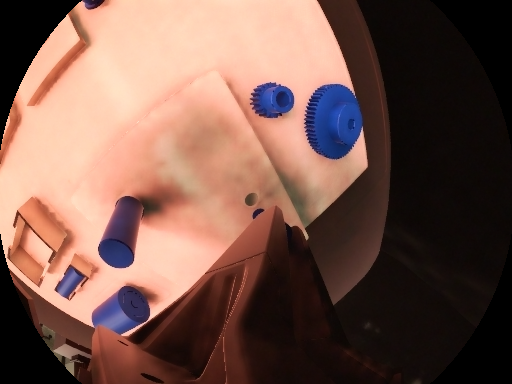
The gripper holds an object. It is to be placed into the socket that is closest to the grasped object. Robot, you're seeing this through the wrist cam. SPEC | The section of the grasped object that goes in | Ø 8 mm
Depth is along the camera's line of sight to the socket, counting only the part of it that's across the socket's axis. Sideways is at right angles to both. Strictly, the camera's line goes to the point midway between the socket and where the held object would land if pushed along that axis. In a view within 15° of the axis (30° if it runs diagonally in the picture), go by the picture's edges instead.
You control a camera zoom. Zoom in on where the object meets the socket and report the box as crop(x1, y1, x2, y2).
crop(190, 170, 290, 270)
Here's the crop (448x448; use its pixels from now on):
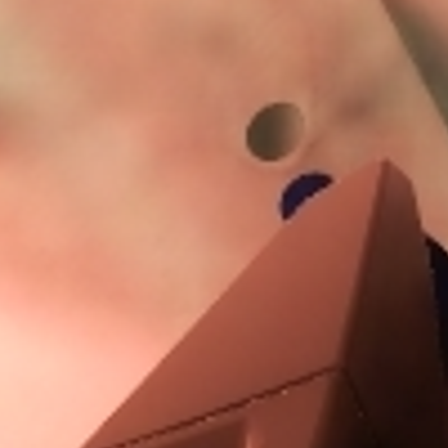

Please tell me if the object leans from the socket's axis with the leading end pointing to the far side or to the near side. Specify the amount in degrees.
Hard to tell from this view: somewhere between 4 degrees to the far side and 35 degrees to the far side. I'd look again from closer, or from another side.

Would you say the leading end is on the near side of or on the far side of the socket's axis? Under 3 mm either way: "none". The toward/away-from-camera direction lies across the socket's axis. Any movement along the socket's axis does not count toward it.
none

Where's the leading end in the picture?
[310, 201]

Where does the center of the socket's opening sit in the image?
[277, 132]

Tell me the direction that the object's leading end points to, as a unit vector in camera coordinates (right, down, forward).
[-0.29, -0.21, 0.93]

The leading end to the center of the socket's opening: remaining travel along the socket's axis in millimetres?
14.5 mm

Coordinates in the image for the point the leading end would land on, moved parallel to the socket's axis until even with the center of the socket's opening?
[264, 149]
